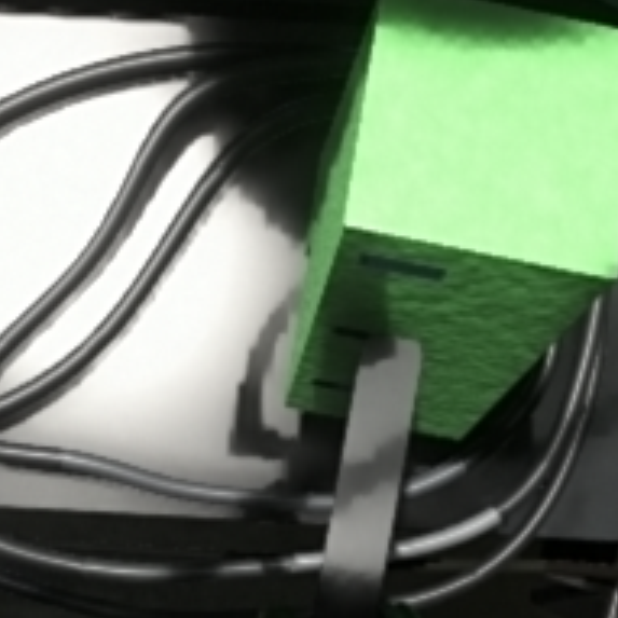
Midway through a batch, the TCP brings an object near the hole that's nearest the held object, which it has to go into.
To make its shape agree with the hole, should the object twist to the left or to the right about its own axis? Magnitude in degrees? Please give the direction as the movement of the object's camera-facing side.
6° right

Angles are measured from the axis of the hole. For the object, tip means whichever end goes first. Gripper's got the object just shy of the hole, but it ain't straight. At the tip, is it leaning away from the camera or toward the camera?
Toward

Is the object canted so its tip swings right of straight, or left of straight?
Right

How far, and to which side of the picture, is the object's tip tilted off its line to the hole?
2° to the right

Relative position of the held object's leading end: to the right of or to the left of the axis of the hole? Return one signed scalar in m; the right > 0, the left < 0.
0.0054

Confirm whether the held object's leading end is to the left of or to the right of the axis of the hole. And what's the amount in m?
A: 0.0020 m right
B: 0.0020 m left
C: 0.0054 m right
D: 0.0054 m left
C
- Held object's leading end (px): (395, 336)
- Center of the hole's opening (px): (368, 336)
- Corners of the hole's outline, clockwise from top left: (336, 326), (403, 339), (399, 346), (333, 333)
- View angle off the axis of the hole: 63°
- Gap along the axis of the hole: 0.0004 m
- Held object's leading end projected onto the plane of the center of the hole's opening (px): (395, 334)
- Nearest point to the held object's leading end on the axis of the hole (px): (367, 338)
